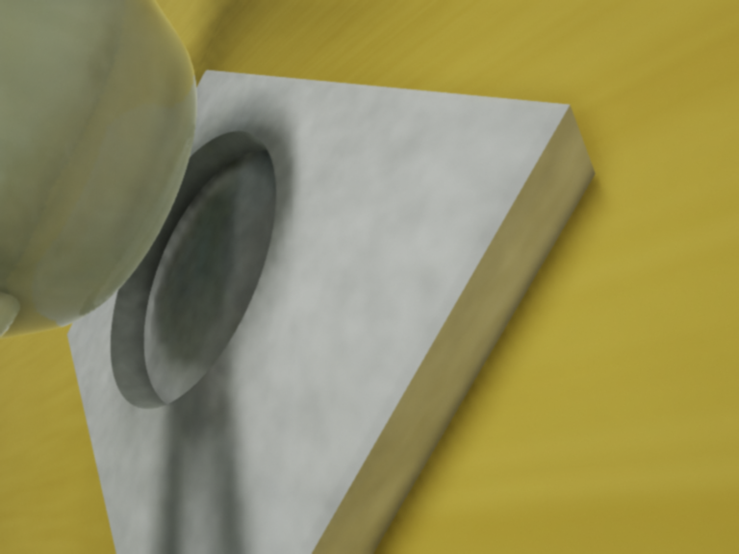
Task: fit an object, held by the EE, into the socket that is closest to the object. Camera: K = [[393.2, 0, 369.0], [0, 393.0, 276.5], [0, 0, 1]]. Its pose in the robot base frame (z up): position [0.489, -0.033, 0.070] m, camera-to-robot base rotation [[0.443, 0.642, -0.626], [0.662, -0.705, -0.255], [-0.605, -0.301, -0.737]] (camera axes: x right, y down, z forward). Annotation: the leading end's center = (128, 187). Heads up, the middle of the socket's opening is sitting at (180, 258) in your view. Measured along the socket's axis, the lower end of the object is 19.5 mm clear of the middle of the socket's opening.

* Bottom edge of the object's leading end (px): (76, 307)
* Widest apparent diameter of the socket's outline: 296 px
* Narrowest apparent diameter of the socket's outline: 130 px
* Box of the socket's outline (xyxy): [110, 131, 276, 407]
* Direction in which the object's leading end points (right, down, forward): [0.59, 0.28, 0.76]
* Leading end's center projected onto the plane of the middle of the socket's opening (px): (198, 218)
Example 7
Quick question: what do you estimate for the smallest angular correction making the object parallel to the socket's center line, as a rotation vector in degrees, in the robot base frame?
[0, -2, 0]
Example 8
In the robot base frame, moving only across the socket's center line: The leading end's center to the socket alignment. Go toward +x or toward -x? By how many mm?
+x, 6.3 mm
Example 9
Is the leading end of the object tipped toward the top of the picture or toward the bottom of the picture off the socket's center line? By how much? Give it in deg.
Up, 1°
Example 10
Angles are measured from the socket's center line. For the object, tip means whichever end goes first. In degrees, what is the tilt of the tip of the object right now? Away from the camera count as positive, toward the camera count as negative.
+2°
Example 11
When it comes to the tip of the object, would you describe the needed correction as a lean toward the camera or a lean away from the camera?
Toward
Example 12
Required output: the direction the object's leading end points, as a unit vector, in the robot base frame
[-0.03, 0.01, -1.00]
